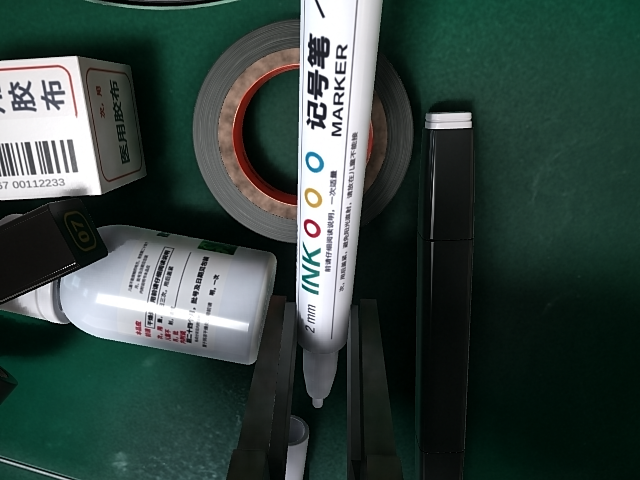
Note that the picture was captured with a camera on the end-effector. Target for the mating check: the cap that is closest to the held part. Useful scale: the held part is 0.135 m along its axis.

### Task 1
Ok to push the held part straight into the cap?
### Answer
No. Tilt the held part's tail end 2.8° right and 11.8° away from the camera, pivoting on its leading end. Shift the held part 0.88 cm left and 0.50 cm away from the camera. Then push it straight in.

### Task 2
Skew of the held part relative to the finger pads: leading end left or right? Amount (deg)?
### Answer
0.9° left

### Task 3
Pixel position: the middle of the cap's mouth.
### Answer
(287, 429)

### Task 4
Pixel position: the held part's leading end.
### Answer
(317, 406)

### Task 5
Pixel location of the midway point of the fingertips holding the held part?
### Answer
(322, 317)

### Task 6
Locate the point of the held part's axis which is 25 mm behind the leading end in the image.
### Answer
(320, 352)

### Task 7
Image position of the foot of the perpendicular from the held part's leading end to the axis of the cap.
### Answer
(291, 392)

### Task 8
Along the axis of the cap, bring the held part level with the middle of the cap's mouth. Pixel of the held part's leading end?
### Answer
(312, 443)
